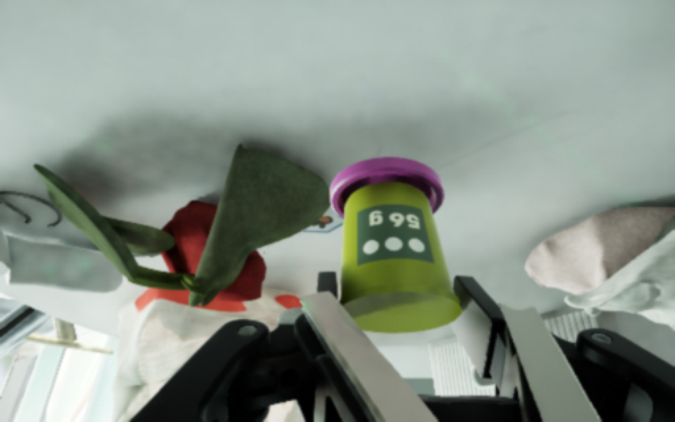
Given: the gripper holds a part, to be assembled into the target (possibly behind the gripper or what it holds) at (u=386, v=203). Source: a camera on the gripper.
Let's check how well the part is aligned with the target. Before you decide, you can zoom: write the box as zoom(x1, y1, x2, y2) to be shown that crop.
zoom(300, 130, 510, 340)
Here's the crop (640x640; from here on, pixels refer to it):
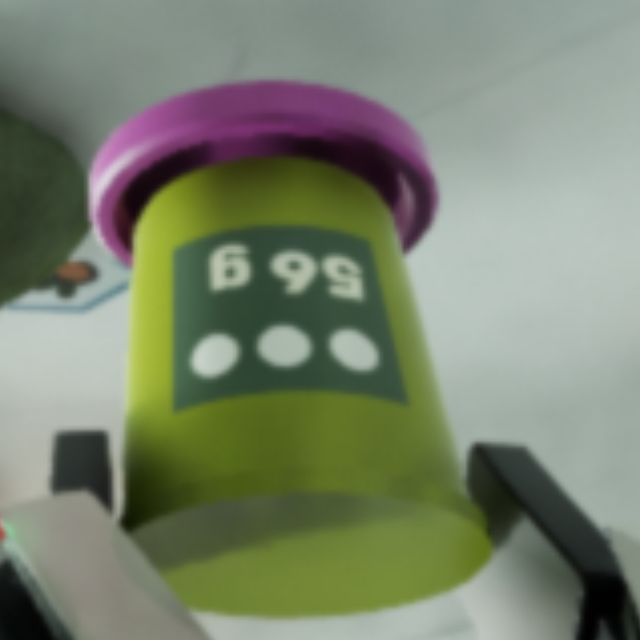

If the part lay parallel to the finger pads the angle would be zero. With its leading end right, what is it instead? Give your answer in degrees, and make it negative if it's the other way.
0

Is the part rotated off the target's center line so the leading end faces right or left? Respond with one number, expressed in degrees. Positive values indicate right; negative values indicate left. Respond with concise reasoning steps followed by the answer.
Leading end at x=262, y=229
30 mm back along its center line: x=274, y=420
If it were straight, that would be at x=269, y=423
The difference has a component of 4.5 px right
At about 7.62 px/mm, that's 4.5 / 7.62 = 0.6 mm
Its rear end leans asin(0.6 / 30) = 1° that way, so its leading end points left
=> -1

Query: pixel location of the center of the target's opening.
x=262, y=221

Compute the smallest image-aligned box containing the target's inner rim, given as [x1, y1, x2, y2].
[116, 136, 410, 290]

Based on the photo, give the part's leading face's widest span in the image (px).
257 px

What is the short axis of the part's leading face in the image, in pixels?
141 px

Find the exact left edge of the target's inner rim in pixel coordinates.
x=116, y=227

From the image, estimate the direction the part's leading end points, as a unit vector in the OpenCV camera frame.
[0.01, -0.84, 0.54]

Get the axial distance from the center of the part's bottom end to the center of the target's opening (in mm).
1.3 mm

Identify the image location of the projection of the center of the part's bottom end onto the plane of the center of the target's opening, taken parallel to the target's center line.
x=262, y=222
